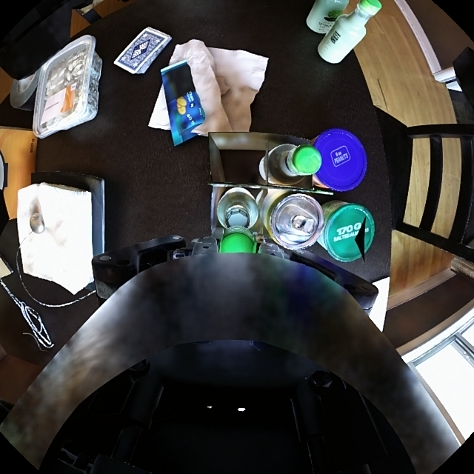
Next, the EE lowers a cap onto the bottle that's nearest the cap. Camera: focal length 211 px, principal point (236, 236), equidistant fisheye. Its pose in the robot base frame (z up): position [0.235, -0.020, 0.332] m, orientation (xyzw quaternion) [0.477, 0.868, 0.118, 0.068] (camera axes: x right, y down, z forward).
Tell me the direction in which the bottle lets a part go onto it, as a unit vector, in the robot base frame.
[0.00, 0.00, -1.00]
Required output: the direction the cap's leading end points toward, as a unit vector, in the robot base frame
[-0.05, -0.02, -1.00]
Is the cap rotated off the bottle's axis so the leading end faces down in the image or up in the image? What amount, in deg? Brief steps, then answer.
Leading end at (237, 240)
10 mm back along its center line: (237, 245)
If it were straight, that would be at (237, 244)
The difference has a component of 0.6 px down in the image
At about 1.23 px/mm, that's 0.6 / 1.23 = 0.5 mm
Its back end leans asin(0.5 / 10) = 3° that way, so its leading end points up in the image
Answer: 3 deg up
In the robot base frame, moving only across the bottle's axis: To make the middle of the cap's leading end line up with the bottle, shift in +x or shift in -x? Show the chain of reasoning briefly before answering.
Move right ≈ 0.5 mm, along [-0.54, 0.84, 0.00]
Move down in the image ≈ -12.8 mm, along [0.84, 0.54, 0.00]
x: 0.5 × -0.54 + -12.8 × 0.84 = -11.0 mm
Answer: -x
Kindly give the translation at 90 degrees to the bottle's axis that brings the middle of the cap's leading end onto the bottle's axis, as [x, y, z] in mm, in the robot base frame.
[-11.1, -6.5, 0.0]
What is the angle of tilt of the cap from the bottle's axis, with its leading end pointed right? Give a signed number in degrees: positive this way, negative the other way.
0
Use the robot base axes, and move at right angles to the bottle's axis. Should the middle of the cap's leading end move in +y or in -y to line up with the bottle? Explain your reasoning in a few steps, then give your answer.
Move right ≈ 0.5 mm, along [-0.54, 0.84, 0.00]
Move down in the image ≈ -12.8 mm, along [0.84, 0.54, 0.00]
y: 0.5 × 0.84 + -12.8 × 0.54 = -6.5 mm
Answer: -y
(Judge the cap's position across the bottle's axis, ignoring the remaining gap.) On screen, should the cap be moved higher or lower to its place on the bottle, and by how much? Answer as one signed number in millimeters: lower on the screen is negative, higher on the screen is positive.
+12.8 mm
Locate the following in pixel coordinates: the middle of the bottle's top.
(237, 223)
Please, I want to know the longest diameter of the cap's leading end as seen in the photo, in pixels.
31
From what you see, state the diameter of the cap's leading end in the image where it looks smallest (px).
29
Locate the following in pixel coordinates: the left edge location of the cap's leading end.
(221, 240)
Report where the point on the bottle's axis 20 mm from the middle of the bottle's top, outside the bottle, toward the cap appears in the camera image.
(237, 229)
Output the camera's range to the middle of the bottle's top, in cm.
17.6 cm
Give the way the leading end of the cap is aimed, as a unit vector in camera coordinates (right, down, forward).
[0.01, -0.32, 0.95]
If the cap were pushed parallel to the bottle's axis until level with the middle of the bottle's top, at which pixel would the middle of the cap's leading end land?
(237, 238)
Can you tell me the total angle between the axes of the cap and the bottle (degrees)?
3
